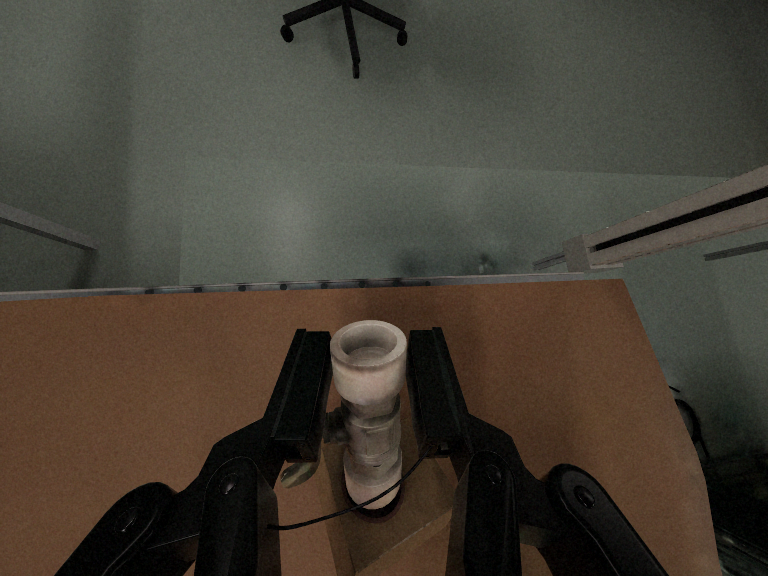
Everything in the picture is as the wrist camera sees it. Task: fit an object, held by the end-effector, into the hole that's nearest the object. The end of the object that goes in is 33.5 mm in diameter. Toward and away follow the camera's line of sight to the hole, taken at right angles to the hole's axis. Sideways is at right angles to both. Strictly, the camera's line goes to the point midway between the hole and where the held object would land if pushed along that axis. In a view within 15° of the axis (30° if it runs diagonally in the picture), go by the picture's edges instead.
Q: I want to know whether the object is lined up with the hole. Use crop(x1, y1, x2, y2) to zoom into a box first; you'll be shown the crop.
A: crop(270, 276, 570, 576)
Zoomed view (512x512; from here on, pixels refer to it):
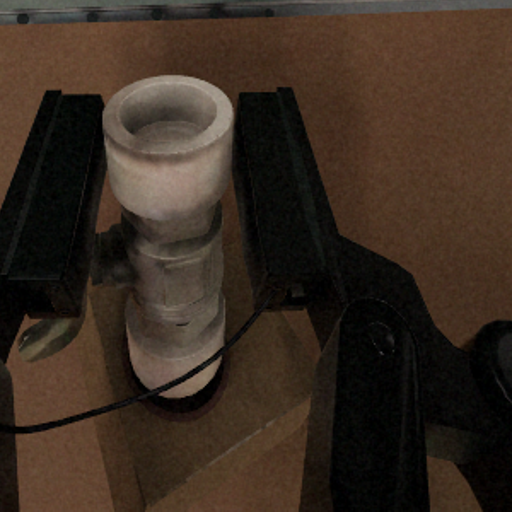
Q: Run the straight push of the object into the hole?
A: Not yet. Tilt the object's rear end 13 degrees right and 6 degrees to the far side, pivoting on its leading end. Move the object 1.3 mm right and 0.9 mm to the far side. Then guide it straight in.
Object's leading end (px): [176, 340]
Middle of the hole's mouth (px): [176, 349]
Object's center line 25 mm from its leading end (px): [175, 295]
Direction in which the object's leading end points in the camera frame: [0.00, 0.92, 0.40]
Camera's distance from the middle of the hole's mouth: 19.0 cm
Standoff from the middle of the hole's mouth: 6.3 mm
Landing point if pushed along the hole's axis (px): [172, 350]
